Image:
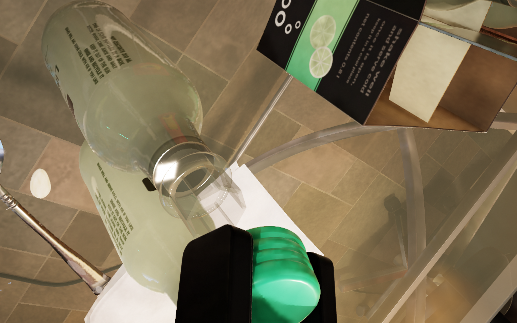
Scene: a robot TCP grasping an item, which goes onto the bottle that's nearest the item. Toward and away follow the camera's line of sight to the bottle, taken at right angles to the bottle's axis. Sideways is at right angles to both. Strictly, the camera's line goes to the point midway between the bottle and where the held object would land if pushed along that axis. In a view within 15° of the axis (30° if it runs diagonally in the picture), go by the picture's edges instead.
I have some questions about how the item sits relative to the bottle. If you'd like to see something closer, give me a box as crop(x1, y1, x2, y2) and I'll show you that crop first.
crop(140, 103, 360, 323)
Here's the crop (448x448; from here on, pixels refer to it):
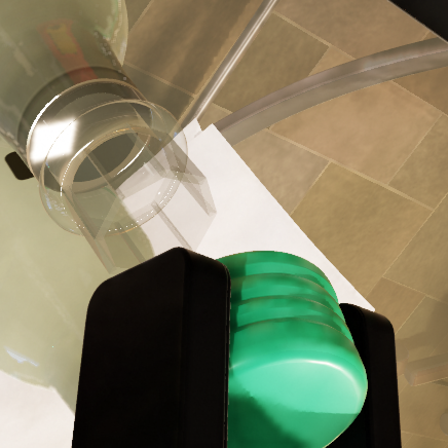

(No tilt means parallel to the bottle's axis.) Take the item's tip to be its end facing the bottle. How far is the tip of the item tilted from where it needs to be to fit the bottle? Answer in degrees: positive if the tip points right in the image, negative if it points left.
+16.4°

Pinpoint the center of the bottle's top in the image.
(157, 225)

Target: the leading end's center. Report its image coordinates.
(240, 314)

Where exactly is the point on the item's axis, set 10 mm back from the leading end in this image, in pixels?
(258, 373)

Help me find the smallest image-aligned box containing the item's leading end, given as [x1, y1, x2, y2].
[145, 245, 331, 375]

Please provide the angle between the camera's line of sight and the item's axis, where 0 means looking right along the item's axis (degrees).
51.7

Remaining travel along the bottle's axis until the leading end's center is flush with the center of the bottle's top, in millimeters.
23 mm

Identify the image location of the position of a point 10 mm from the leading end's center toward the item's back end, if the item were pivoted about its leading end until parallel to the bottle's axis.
(278, 363)

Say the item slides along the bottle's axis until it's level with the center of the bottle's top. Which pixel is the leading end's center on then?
(165, 217)

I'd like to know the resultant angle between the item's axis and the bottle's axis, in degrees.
16.7
